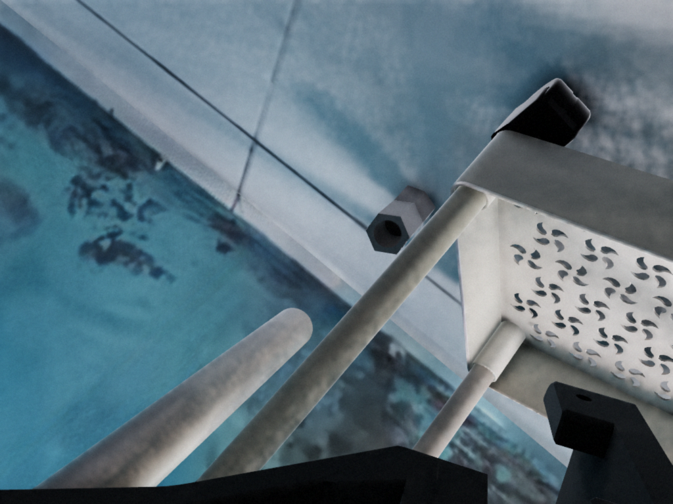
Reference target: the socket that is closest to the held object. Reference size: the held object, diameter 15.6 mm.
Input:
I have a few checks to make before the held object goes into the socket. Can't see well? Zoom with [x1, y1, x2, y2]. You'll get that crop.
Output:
[210, 140, 460, 390]
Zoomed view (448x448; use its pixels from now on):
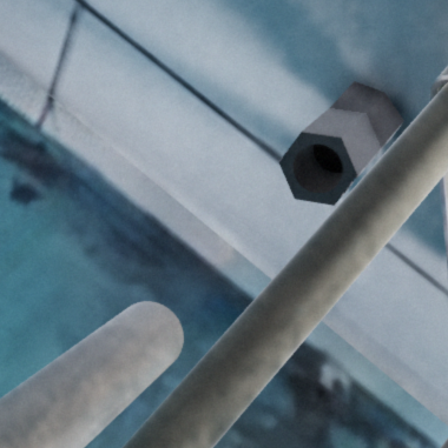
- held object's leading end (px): (149, 335)
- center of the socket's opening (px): (317, 168)
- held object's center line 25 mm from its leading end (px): (115, 364)
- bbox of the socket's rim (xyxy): [293, 144, 342, 193]
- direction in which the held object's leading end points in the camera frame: [0.22, -0.13, 0.97]
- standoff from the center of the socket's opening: 168.5 mm
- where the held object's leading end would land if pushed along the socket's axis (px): (317, 168)
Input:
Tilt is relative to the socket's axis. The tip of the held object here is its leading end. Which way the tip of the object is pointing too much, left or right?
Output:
It points too much to the left.
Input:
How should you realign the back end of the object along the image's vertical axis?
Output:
Tilt it down
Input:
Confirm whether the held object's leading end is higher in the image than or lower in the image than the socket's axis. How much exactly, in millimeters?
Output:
0.2 mm higher
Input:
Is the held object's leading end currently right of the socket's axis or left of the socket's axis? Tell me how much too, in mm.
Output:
0.2 mm left
